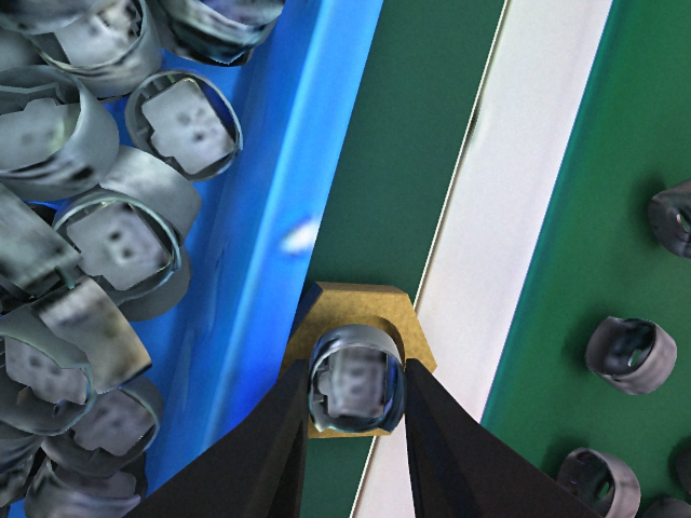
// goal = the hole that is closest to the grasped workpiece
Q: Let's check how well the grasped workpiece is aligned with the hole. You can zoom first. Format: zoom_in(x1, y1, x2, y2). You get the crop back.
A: zoom_in(190, 230, 420, 460)
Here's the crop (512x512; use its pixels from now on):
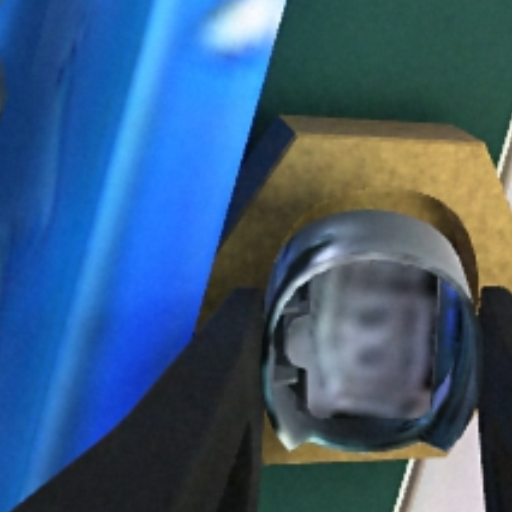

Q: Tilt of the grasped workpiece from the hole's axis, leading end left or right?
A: Right

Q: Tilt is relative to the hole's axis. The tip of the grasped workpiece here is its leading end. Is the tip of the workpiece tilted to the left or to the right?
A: The tip is tilted to the right.

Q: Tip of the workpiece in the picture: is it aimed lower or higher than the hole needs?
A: higher

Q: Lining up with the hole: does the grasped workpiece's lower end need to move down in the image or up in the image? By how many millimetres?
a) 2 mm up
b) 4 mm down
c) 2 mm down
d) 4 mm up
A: b

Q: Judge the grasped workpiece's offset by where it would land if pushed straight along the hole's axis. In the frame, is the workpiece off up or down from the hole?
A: up
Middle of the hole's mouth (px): (375, 304)
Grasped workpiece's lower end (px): (366, 314)
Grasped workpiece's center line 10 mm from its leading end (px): (371, 356)
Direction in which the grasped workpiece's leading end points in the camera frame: [-0.04, -0.23, 0.97]
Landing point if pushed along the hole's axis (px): (343, 282)
